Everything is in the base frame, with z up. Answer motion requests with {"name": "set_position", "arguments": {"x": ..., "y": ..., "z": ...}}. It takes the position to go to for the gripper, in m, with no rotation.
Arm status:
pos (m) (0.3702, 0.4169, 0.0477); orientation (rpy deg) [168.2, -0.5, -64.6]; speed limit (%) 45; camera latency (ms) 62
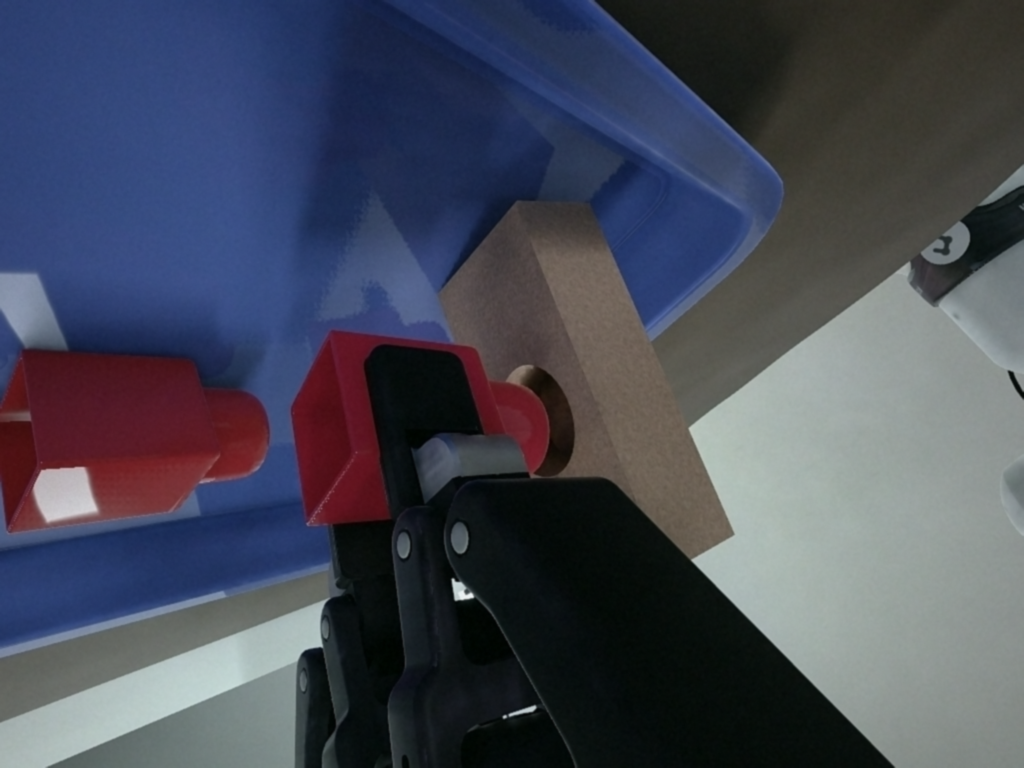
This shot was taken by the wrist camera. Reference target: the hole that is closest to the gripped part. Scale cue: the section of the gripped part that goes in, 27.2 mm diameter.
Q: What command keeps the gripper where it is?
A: {"name": "set_position", "arguments": {"x": 0.3702, "y": 0.4169, "z": 0.0477}}
